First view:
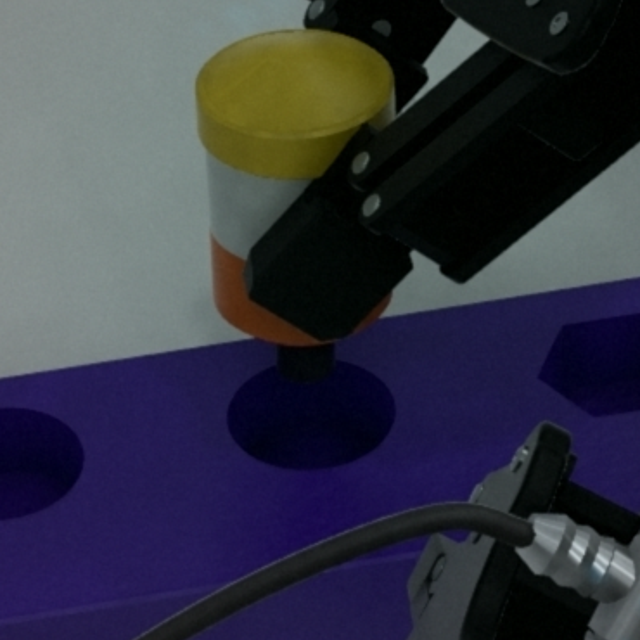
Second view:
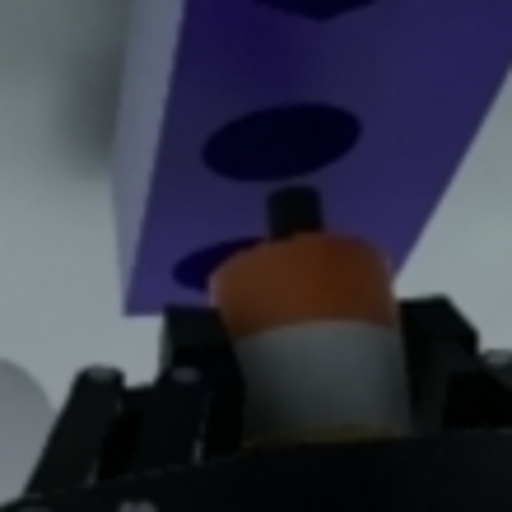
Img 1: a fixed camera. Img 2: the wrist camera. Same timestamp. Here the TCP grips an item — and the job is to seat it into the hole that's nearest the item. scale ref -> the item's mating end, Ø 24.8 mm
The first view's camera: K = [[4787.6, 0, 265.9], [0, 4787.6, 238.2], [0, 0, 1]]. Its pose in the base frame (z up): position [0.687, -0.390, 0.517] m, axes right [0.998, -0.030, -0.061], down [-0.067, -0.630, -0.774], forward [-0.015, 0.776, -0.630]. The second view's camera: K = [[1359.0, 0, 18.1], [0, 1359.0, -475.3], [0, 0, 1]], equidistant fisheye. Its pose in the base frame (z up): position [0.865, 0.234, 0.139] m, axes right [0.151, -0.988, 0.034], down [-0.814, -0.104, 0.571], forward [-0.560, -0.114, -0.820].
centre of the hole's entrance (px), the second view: (281, 144)
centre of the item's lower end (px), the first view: (306, 368)
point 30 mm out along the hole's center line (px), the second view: (311, 314)
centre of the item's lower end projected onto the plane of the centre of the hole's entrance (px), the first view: (309, 415)

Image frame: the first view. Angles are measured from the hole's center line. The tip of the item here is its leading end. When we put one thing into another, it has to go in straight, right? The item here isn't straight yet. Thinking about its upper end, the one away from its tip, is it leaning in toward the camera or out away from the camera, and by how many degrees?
Out away from the camera, 4 degrees.

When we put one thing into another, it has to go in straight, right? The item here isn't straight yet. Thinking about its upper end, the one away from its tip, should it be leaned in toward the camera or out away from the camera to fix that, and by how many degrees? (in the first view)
In toward the camera, 4 degrees.
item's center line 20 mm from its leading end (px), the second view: (303, 309)
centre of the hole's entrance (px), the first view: (311, 413)

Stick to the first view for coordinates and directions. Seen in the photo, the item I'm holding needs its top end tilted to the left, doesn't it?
Yes

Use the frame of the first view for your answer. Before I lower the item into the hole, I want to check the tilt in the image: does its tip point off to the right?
No
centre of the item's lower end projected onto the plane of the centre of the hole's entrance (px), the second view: (283, 145)
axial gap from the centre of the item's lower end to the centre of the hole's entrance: 9.4 mm
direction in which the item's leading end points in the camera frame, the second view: [0.03, -0.54, 0.84]
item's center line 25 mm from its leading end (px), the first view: (300, 233)
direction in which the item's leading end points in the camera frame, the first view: [0.04, 0.82, 0.57]
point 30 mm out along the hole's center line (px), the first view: (300, 262)
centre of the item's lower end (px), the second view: (292, 196)
